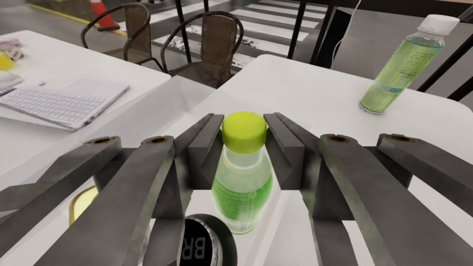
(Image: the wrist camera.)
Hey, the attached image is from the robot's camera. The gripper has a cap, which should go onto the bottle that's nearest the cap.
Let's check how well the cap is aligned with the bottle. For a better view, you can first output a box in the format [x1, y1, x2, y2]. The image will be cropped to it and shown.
[200, 100, 300, 200]
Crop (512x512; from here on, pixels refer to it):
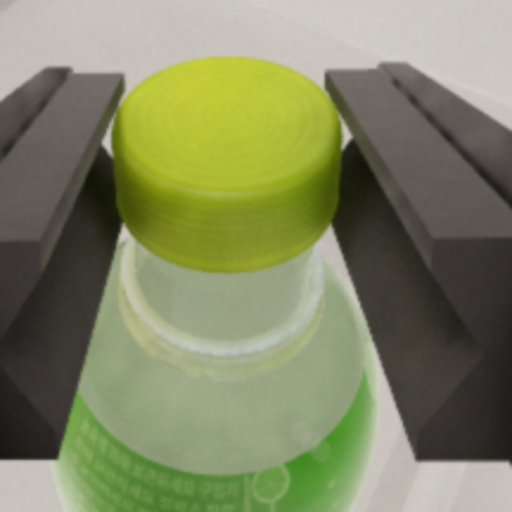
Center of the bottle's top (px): [226, 217]
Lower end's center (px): [226, 189]
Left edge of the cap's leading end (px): [117, 185]
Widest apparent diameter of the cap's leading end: 222 px
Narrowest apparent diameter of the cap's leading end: 152 px
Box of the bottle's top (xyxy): [133, 151, 318, 294]
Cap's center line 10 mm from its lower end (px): [226, 134]
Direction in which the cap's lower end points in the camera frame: [0.04, 0.74, 0.67]
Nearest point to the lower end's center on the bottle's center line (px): [227, 204]
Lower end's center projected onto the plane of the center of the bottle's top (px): [225, 202]
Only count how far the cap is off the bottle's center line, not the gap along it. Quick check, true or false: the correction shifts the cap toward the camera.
True
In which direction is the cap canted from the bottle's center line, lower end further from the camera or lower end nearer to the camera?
Nearer
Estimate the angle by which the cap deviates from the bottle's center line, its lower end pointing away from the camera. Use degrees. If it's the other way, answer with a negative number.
-6
